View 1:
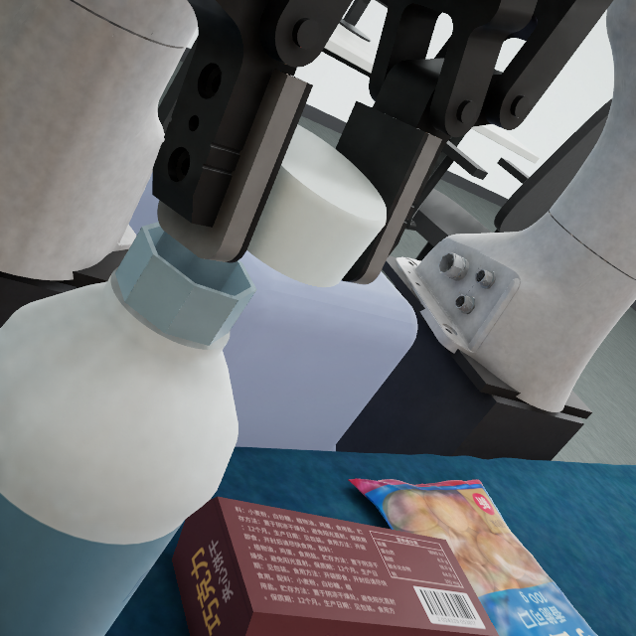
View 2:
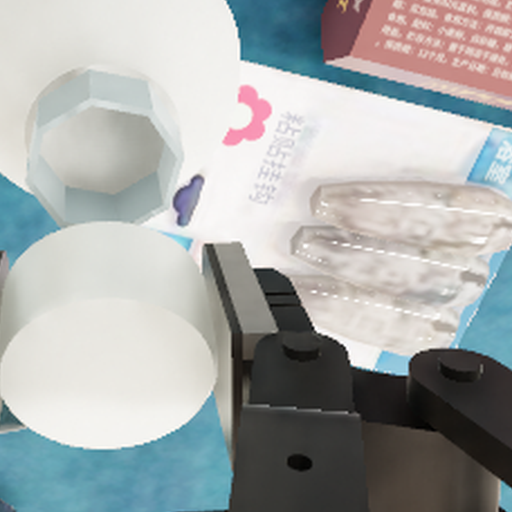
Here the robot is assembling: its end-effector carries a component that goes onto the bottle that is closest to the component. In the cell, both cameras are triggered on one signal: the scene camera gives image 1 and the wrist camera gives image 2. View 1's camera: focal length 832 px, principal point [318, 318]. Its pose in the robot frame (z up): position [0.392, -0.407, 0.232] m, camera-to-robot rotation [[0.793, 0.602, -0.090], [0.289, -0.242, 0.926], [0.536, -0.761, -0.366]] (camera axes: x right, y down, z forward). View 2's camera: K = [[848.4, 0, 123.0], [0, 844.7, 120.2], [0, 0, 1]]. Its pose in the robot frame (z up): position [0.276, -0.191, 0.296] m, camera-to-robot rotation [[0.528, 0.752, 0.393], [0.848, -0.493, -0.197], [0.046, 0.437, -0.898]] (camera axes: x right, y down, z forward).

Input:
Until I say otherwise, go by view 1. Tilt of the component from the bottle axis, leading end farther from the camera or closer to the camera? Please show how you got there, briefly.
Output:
If it were straight, the component would be seen about 72° from end-on
It's seen about 68° from end-on
Its tail end leans 72 - 68 = 4° closer to the camera, so its leading end points farther from the camera
Final answer: Farther

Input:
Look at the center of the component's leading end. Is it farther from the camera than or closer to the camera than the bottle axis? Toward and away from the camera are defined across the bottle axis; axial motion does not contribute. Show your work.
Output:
View 1: leading end at [274, 229], bottle at [200, 258]
View 2: leading end at [105, 302], bottle at [104, 170]
Let g be the gap along the axis, d the offset away from view 1's camera, and s the offset to the right in view 1
s ≈ 10.5 mm
In view 1 it looks 13.8 mm out along the axis: 0.92 g + 0.38 d - 0.01 s = 13.8
In view 2 it looks 23.2 mm out along the axis: 0.49 g - 0.6 d + 0.63 s = 23.2
Solving: g = 19.8 mm, d = -11.4 mm
Final answer: Closer

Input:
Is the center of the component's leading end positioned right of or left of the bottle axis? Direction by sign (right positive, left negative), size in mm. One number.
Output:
10.5

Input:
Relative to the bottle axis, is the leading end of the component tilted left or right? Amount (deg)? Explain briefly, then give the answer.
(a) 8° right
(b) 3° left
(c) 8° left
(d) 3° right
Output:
Leading end at [274, 229]
10 mm back along its center line: [301, 193]
If it were straight, that would be at [299, 191]
The difference has a component of 2.7 px right
At about 4.77 px/mm, that's 2.7 / 4.77 = 0.6 mm
Its tail end leans asin(0.6 / 10) = 3° that way, so its leading end points left
Final answer: b

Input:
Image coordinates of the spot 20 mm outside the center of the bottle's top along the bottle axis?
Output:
[243, 189]

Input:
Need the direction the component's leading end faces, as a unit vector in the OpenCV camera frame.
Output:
[-0.58, 0.70, 0.42]

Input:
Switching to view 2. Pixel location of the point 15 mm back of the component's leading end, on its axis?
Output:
[107, 367]

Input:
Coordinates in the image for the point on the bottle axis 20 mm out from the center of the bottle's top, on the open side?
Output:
[107, 228]

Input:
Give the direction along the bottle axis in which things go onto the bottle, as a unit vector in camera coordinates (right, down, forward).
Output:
[-0.05, -0.44, 0.90]

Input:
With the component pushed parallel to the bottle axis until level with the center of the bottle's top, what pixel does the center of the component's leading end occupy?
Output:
[102, 239]

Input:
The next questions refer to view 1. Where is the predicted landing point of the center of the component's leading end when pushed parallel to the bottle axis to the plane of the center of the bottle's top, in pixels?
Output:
[229, 299]
